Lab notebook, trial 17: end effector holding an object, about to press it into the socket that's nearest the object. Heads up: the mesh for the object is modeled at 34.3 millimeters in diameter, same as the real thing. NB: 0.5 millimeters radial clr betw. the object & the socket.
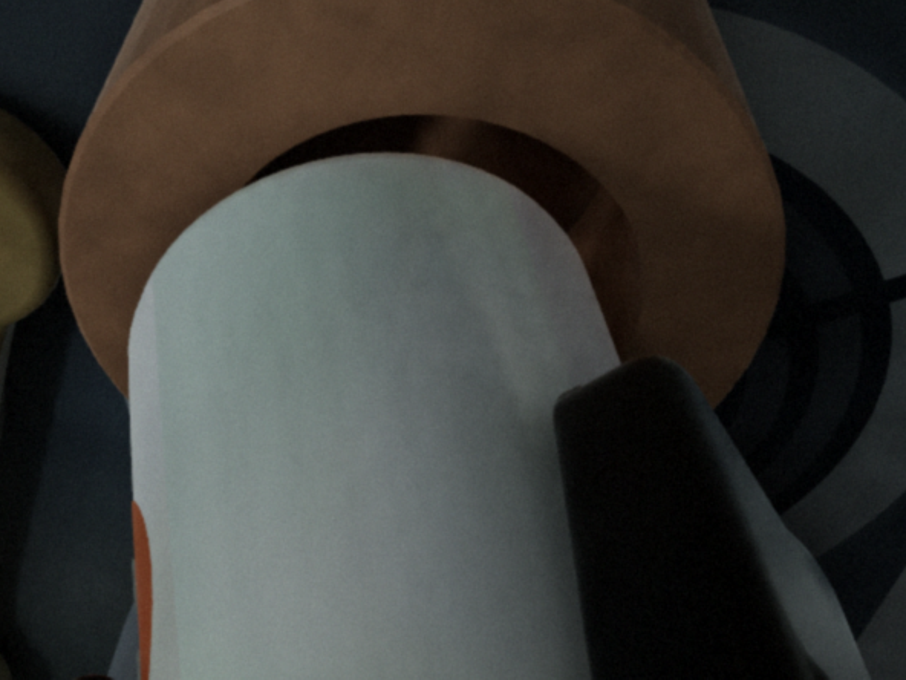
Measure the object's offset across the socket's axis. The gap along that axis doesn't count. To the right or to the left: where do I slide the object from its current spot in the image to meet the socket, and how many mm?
To the right, 5 mm
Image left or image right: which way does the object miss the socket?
Image left
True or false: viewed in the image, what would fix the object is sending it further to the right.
True
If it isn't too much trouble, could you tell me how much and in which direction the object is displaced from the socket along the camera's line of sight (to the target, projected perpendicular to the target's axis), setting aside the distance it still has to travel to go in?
1 mm toward the camera
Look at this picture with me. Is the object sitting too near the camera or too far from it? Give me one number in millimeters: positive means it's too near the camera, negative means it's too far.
+1 mm
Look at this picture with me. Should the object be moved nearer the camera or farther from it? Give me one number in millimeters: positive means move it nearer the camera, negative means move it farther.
-1 mm
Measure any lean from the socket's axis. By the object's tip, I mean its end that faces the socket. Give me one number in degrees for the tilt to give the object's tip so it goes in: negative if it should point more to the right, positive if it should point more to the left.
-11°
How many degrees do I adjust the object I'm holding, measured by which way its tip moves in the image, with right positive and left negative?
11°
